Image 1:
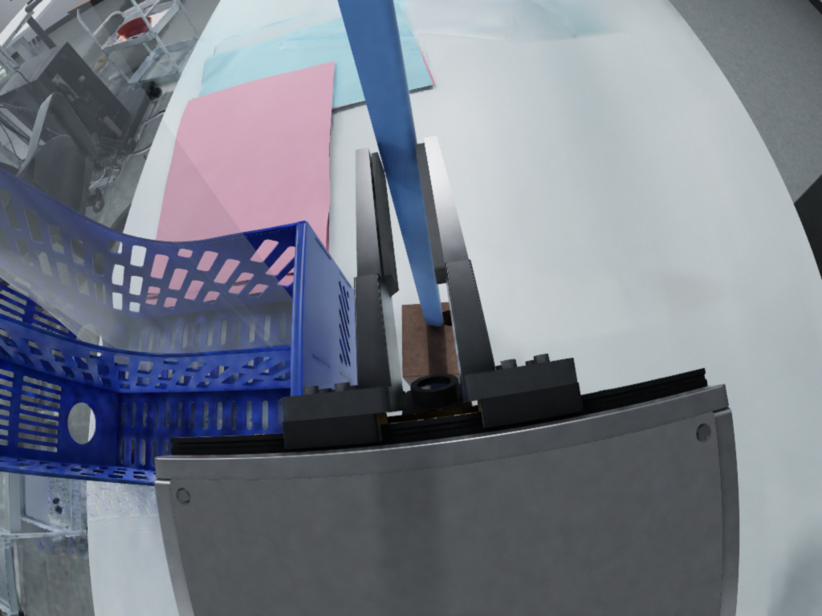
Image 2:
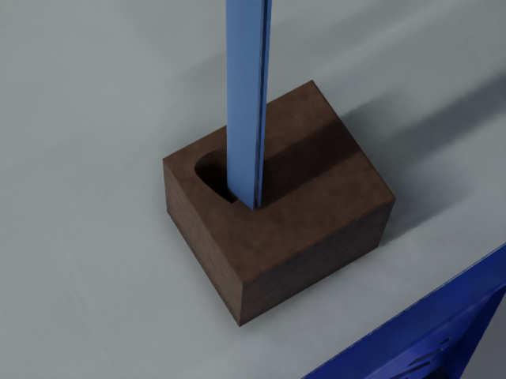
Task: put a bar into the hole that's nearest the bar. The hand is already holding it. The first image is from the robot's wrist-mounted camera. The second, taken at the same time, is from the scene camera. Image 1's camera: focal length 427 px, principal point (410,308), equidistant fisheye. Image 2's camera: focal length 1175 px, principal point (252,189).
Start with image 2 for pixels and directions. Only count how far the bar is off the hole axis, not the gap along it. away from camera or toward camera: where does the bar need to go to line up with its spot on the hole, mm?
away from camera, 5.5 mm

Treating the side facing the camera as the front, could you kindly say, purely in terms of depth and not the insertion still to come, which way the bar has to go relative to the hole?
Toward the back

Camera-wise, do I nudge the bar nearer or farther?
farther

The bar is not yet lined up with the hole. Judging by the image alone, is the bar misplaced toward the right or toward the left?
Toward the right

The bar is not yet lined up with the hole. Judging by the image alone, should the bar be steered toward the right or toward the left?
Toward the left
